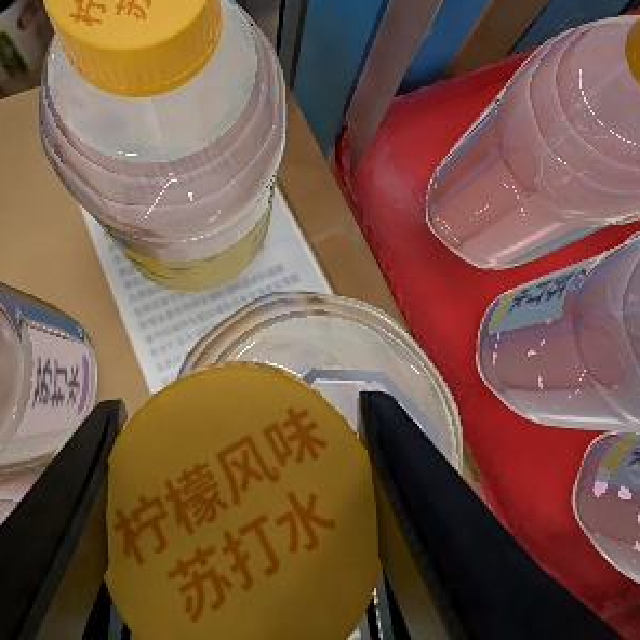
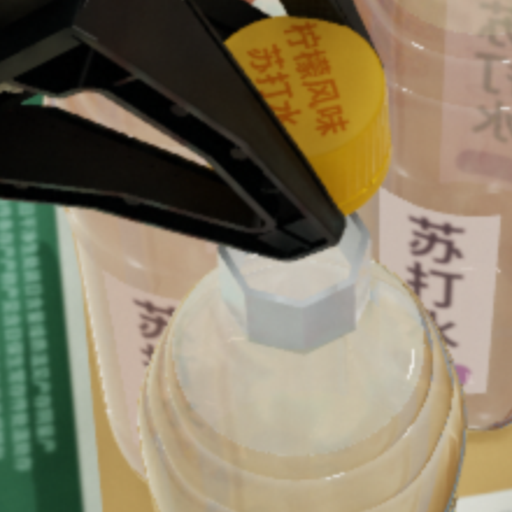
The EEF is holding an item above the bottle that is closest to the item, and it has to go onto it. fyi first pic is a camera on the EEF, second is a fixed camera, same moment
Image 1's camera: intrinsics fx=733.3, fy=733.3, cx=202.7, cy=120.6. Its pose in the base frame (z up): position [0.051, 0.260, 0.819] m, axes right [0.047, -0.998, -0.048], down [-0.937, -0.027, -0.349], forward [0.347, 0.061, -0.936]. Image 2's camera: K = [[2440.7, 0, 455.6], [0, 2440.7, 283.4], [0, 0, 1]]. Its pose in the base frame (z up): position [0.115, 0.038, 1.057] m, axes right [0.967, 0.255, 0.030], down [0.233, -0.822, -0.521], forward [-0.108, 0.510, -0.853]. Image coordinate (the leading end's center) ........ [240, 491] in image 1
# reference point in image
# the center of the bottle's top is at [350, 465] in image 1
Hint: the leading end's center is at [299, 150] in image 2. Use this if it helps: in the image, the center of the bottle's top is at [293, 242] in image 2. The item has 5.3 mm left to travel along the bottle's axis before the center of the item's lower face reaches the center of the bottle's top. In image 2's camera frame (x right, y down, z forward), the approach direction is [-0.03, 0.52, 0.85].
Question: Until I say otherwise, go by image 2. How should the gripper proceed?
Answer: Shift the item 1.7 mm to the left and 14.9 mm toward the viewer. Then push it straight on.
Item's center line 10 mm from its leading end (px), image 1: [239, 504]
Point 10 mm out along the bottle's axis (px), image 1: [361, 472]
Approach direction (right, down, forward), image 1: [0.05, 0.35, 0.94]
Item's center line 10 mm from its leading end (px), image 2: [296, 115]
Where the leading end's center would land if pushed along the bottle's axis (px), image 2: [300, 168]
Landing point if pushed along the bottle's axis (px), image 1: [240, 486]

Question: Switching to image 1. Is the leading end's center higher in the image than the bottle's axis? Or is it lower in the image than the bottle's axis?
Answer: Lower

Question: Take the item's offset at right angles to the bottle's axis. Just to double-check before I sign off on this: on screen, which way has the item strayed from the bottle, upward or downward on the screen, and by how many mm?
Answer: Downward, 2.6 mm
